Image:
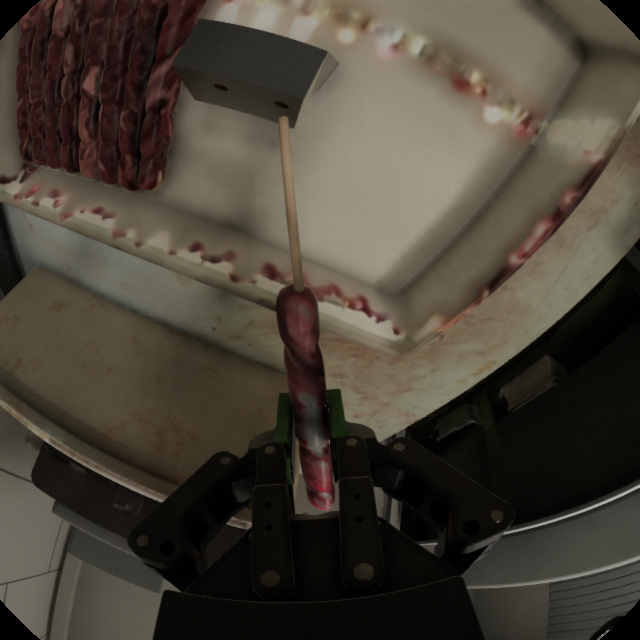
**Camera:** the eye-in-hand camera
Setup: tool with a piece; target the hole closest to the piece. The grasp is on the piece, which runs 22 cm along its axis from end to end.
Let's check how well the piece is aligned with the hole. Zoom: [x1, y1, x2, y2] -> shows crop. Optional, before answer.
[220, 50, 320, 150]
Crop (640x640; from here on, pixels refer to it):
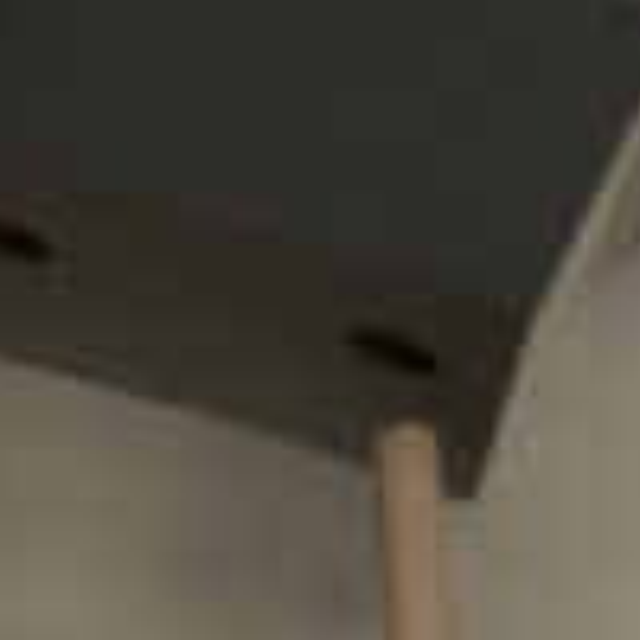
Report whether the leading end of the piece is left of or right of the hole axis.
Right
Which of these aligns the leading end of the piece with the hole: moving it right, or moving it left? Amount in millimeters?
Left, 3 mm
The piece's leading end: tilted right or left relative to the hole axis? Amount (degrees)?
Left, 26°
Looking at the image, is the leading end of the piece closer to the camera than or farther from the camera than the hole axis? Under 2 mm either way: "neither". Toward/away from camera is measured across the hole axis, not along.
Farther
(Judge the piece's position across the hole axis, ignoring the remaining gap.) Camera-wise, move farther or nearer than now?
Nearer
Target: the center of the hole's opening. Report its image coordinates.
(394, 351)
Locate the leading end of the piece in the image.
(402, 431)
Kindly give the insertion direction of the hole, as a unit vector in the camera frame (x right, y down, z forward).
[0.36, -0.89, -0.27]
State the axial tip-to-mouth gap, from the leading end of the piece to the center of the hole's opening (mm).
2 mm
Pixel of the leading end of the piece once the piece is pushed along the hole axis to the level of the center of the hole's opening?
(417, 399)
